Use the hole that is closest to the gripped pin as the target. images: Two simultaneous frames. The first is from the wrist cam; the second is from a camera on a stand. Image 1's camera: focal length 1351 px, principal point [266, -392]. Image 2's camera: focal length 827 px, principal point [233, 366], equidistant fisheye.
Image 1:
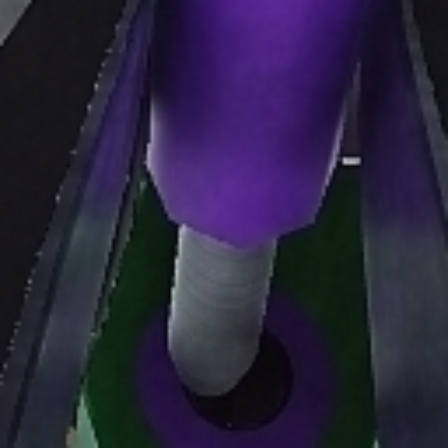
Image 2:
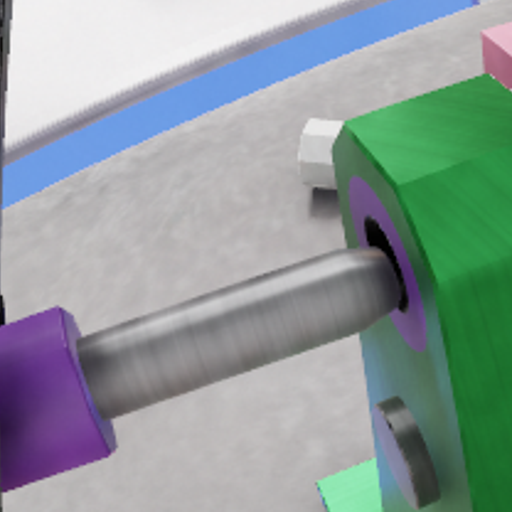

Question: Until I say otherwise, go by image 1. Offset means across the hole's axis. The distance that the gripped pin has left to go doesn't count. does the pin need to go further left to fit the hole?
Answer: no
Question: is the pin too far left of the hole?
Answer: yes
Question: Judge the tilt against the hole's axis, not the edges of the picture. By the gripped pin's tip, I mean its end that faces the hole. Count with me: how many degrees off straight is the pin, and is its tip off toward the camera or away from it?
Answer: 4 degrees, away from the camera.
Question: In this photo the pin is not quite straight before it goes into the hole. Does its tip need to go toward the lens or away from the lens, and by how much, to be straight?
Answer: Toward the lens, 4°
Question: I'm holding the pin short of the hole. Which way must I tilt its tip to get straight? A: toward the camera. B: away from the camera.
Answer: A
